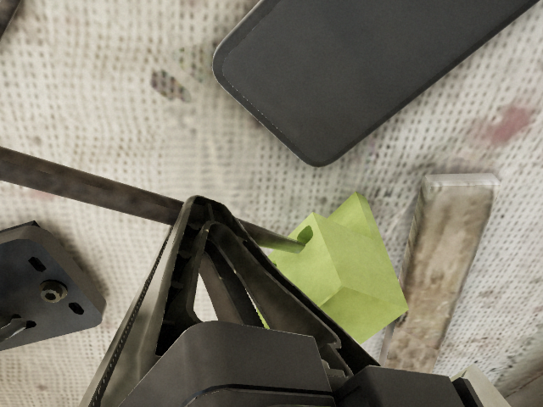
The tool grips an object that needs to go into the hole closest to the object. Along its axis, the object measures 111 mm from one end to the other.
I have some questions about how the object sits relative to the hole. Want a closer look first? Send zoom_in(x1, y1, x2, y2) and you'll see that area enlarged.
zoom_in(250, 200, 350, 300)
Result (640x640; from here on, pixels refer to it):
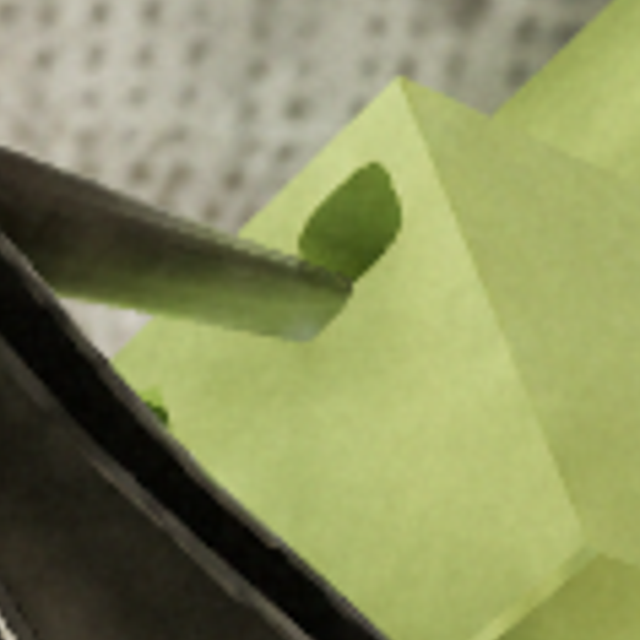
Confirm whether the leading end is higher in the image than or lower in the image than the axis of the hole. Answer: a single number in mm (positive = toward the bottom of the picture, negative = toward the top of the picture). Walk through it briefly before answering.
Leading end at (326, 310), hole at (349, 231)
Gap along the axis ≈ 2.5 mm
Pushed straight in, it lands at (356, 322)
Its miss has a component of 81.8 px toward the bottom of the picture
Scale that way ≈ 16.48 px/mm
Offset = 81.8 / 16.48 = 5.0 mm
=> 5.0
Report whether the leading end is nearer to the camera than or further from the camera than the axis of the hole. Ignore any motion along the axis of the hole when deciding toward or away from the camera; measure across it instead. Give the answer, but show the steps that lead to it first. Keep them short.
Leading end at (326, 310), hole at (349, 231)
Gap along the axis ≈ 2.5 mm
Pushed straight in, it lands at (356, 322)
Its miss has a component of 39.7 px nearer to the camera
Scale that way ≈ 10.62 px/mm
Offset = 39.7 / 10.62 = 3.7 mm
=> nearer
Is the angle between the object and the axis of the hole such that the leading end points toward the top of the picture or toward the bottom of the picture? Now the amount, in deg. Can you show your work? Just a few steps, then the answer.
Leading end at (326, 310)
20 mm back along its center line: (56, 234)
If it were straight, that would be at (67, 209)
The difference has a component of 27.3 px toward the bottom of the picture
At about 17.99 px/mm, that's 27.3 / 17.99 = 1.5 mm
Its rear end leans asin(1.5 / 20) = 4° that way, so its leading end points toward the top of the picture
=> up, 4°
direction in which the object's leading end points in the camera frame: [0.79, 0.27, 0.55]
